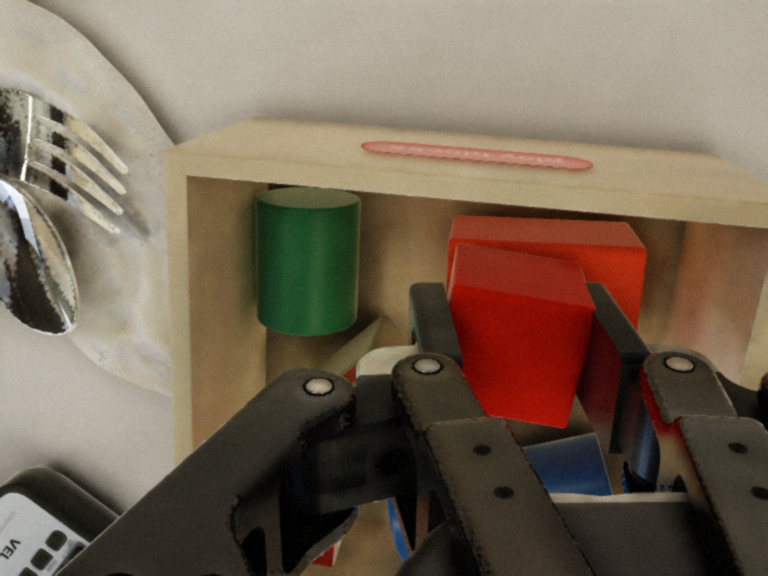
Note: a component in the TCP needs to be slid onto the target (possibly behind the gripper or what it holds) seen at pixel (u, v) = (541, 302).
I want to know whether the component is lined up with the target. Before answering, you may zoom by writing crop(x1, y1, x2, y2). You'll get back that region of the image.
crop(290, 80, 720, 510)
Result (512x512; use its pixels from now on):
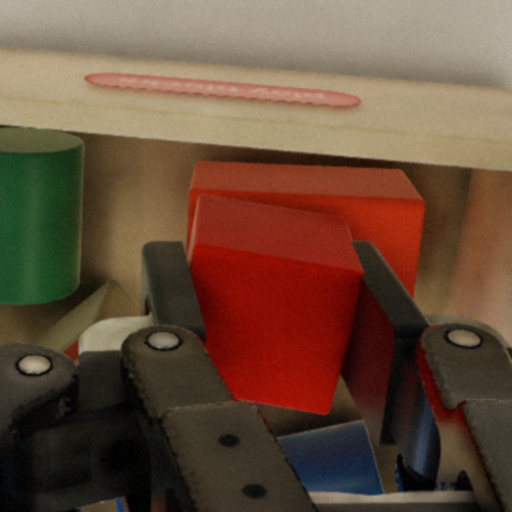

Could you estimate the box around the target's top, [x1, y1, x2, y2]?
[182, 191, 427, 337]

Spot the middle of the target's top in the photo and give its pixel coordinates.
(299, 265)

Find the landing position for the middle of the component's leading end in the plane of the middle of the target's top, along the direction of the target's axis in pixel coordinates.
(257, 267)

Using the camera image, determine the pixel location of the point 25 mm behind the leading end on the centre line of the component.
(262, 323)

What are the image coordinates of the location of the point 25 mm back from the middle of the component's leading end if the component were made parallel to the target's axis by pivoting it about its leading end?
(260, 316)

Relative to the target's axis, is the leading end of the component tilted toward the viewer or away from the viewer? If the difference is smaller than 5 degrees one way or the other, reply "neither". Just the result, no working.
neither

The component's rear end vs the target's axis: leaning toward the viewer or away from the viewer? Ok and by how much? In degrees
away, 3 degrees

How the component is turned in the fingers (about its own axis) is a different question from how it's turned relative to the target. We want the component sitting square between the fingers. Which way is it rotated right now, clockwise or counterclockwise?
Right now it's rotated clockwise, by 7°.

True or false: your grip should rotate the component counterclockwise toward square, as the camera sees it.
True

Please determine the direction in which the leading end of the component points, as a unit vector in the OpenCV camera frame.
[0.12, -0.37, 0.92]

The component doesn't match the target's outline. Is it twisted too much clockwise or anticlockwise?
clockwise

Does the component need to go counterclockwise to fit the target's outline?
Yes

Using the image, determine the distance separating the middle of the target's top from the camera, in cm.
19.0 cm

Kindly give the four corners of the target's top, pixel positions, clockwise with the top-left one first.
(187, 191), (427, 202), (409, 337), (182, 323)

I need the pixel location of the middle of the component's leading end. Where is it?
(257, 269)

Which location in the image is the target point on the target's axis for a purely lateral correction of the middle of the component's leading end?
(300, 267)

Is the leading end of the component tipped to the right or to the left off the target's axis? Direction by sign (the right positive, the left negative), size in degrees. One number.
-1

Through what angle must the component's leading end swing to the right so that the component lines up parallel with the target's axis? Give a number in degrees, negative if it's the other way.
+1
